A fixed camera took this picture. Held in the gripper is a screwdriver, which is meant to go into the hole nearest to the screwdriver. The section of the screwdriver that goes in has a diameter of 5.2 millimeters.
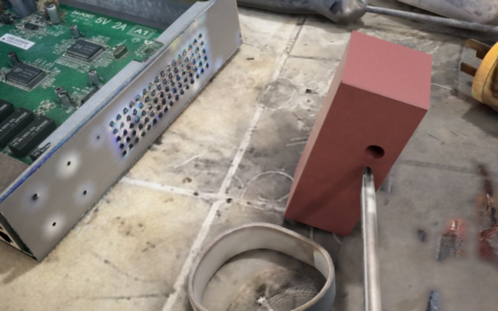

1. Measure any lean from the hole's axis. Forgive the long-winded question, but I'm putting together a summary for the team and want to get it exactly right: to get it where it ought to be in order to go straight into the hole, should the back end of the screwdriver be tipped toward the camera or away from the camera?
Toward

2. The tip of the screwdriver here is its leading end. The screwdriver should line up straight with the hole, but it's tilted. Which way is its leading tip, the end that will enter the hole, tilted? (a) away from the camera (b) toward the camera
b

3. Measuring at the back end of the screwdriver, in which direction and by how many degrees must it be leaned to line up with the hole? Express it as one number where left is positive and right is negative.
+8°

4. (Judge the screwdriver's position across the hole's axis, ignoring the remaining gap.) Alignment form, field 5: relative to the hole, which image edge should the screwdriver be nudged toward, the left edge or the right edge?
Right edge

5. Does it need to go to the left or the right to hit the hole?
right

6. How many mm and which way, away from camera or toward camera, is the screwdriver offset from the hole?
7.1 mm away from the camera.

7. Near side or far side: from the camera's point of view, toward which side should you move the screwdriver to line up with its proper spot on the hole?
Near side

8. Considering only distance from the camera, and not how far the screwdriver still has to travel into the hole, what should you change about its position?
Move it closer to the camera
